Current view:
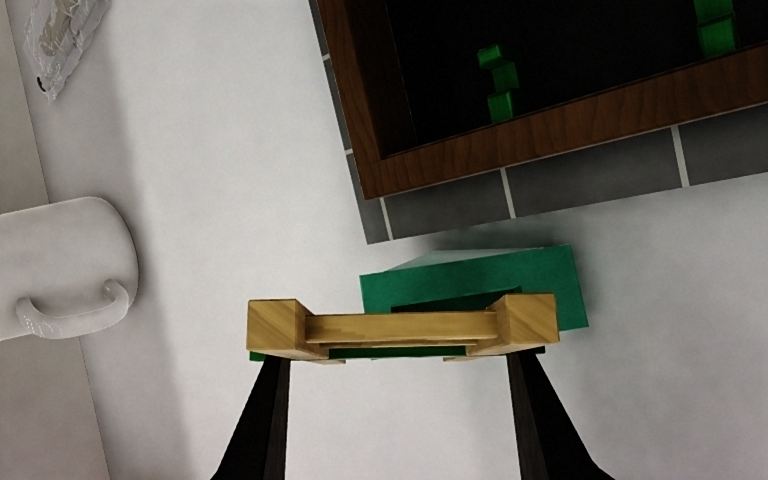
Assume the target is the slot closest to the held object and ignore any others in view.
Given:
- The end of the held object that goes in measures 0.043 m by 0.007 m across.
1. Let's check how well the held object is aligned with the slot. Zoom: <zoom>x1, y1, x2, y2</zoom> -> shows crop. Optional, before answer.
<zoom>190, 80, 590, 480</zoom>
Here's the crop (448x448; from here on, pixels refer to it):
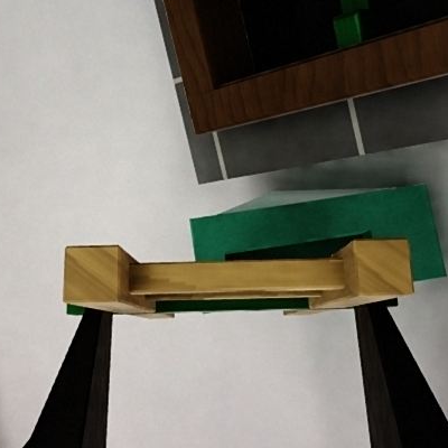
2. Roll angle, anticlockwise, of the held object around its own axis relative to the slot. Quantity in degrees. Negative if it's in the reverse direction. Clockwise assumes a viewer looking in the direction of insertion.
-7
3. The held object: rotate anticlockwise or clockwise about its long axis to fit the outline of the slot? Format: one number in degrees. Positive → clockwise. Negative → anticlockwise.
-7
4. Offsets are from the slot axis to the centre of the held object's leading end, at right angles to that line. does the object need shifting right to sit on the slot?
yes
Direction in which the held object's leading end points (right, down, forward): [0.01, 0.25, 0.97]
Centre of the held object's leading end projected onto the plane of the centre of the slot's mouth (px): (228, 303)
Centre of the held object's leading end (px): (228, 303)
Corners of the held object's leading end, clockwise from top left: (148, 292), (307, 288), (309, 315), (148, 318)
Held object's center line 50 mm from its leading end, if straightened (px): (230, 304)
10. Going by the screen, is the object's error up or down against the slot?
The error is down on the screen.
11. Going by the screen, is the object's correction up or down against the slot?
The correction is up on the screen.
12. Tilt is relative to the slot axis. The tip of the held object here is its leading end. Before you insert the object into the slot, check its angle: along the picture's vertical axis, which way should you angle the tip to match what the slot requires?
Up
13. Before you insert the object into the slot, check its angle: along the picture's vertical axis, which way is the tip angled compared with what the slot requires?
Down
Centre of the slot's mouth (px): (299, 253)
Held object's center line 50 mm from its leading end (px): (231, 291)
